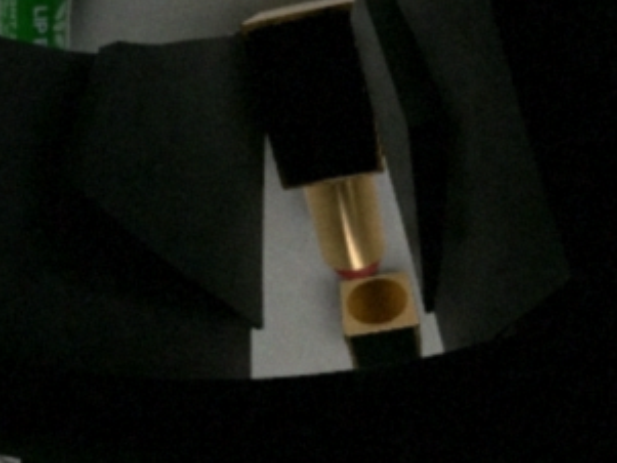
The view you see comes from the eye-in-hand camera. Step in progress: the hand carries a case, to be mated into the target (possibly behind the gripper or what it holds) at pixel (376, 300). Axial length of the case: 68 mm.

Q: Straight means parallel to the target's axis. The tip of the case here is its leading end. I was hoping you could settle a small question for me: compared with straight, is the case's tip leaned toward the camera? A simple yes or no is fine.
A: Yes
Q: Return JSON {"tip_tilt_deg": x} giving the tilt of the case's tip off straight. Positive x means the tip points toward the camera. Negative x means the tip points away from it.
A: {"tip_tilt_deg": 6}
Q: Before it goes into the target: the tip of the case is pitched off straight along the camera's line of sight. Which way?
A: Toward the lens
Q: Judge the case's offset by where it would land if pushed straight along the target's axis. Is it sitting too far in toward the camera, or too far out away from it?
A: Too far in toward the camera
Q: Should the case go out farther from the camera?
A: Yes
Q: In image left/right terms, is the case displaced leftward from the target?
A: Yes
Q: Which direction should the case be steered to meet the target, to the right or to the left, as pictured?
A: It should be steered to the right.
